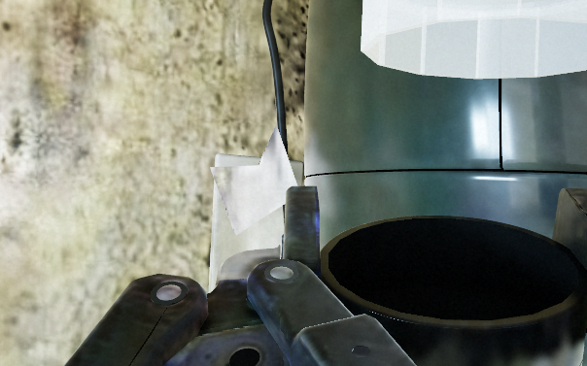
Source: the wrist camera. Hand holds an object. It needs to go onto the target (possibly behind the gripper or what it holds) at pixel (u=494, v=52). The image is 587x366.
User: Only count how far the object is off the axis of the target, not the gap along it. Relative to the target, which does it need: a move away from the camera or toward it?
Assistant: toward
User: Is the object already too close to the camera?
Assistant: No
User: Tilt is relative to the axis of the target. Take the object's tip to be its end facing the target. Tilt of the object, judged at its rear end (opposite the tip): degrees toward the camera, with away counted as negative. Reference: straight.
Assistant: -21°
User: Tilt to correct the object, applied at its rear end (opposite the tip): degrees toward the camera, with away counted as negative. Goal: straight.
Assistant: 21°
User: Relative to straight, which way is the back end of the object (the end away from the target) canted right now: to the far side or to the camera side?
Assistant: Far side
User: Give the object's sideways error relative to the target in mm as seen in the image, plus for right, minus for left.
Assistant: -7.0 mm
